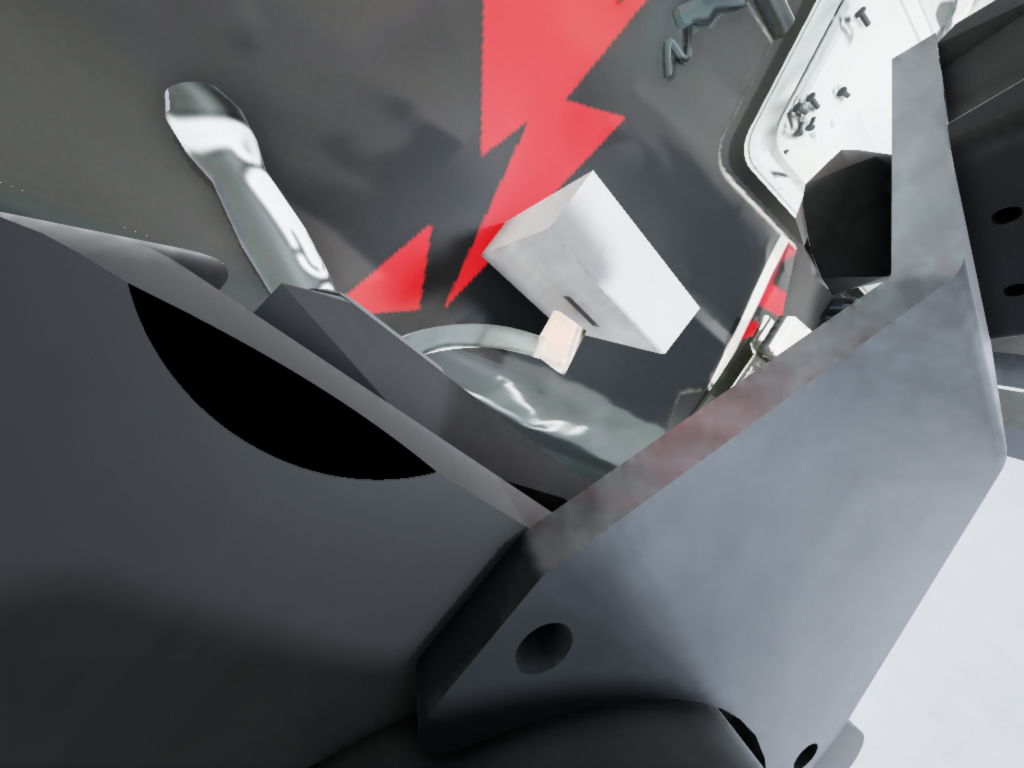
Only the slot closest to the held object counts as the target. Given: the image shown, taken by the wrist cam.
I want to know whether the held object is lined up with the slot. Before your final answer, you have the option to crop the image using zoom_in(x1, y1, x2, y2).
zoom_in(440, 280, 630, 470)
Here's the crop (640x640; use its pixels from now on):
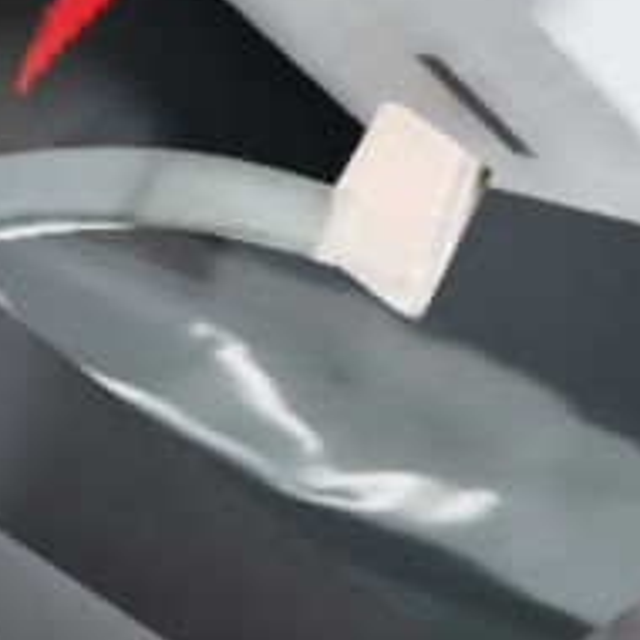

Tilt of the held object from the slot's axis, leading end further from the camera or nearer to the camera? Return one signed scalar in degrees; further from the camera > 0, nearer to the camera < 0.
0

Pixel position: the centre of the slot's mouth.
[477, 107]

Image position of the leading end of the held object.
[452, 137]

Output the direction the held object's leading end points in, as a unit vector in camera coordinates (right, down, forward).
[0.61, -0.79, -0.01]

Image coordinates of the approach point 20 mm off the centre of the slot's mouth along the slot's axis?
[367, 252]

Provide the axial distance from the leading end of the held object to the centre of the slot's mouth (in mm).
3.7 mm

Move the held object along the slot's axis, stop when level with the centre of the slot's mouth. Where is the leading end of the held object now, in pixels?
[472, 110]
